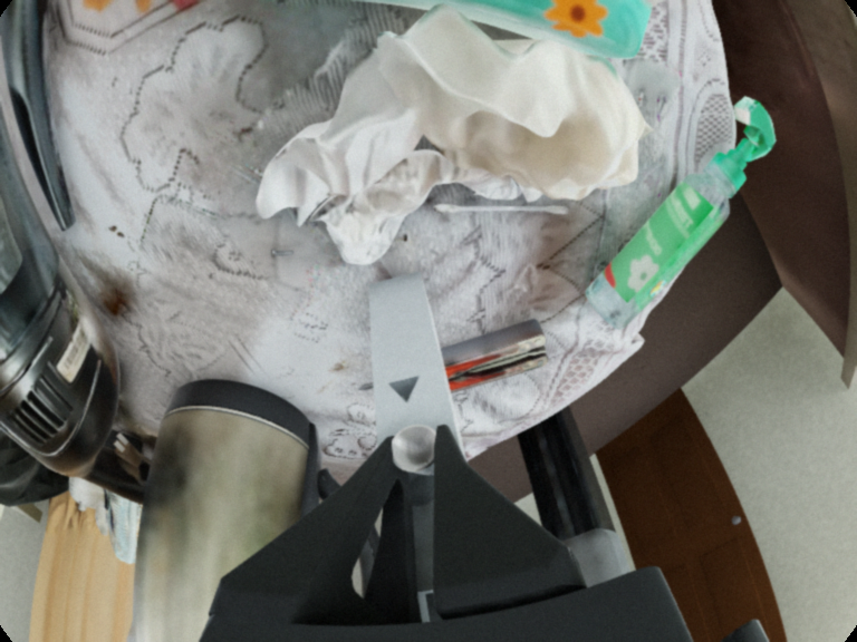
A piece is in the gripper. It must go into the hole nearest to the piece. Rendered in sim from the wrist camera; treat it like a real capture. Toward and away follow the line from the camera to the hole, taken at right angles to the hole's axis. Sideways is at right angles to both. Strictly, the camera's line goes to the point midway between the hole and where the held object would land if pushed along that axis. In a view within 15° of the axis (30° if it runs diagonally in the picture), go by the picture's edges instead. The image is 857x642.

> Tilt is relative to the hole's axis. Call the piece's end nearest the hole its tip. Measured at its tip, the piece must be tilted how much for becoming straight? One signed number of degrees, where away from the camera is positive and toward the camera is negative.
-2°
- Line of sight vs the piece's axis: 23°
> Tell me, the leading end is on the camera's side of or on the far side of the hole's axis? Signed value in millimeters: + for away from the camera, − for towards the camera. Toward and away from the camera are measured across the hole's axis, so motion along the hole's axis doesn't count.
3
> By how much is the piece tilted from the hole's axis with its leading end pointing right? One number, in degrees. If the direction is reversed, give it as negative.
1
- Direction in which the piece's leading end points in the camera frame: [0.21, 0.67, 0.71]
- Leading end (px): x=428, y=467
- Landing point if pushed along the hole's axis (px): x=429, y=468
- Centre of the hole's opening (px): x=418, y=484
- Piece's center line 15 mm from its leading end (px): x=418, y=451
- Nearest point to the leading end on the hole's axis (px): x=418, y=483
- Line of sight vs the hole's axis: 24°
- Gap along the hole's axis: 1 mm
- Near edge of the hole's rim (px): x=430, y=502
